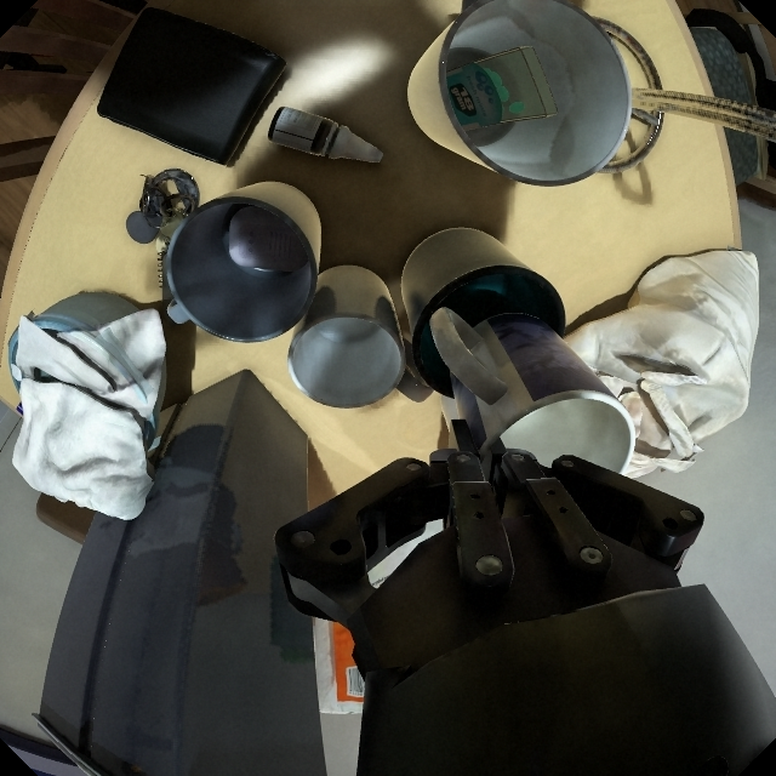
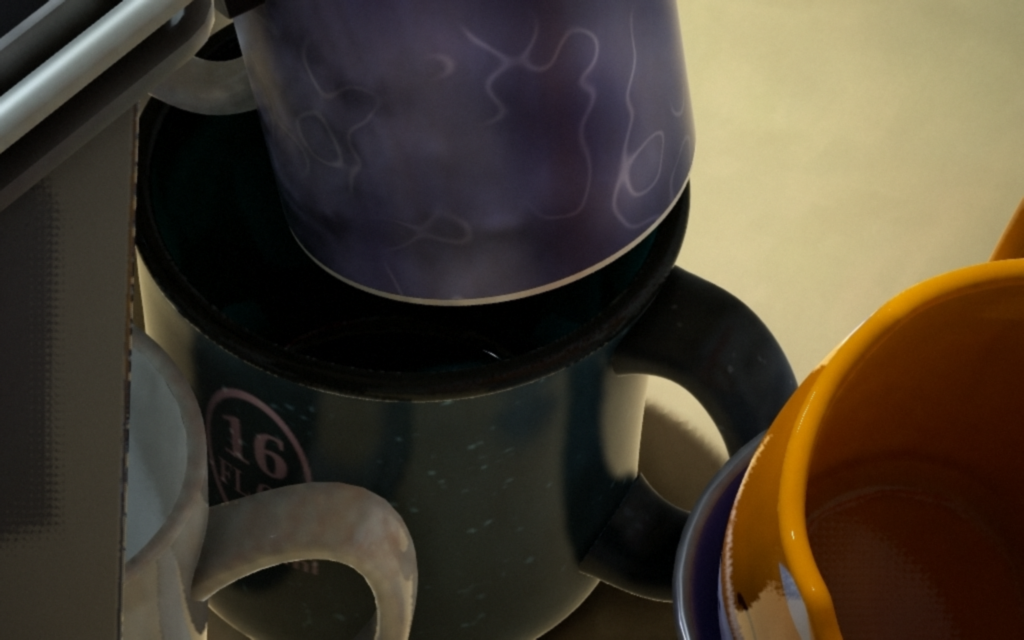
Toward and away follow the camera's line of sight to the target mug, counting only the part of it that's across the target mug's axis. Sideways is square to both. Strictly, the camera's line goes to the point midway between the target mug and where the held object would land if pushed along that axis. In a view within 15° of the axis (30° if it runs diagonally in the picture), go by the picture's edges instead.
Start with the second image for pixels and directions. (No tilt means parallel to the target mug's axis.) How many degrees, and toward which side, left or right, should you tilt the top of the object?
12 degrees, right
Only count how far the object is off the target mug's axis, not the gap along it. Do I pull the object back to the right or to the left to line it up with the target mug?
left
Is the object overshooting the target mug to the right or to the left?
right
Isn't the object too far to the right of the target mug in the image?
Yes
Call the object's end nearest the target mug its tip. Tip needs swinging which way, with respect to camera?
Away from the camera.
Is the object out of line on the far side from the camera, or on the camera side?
On the camera side, 6.6 mm.
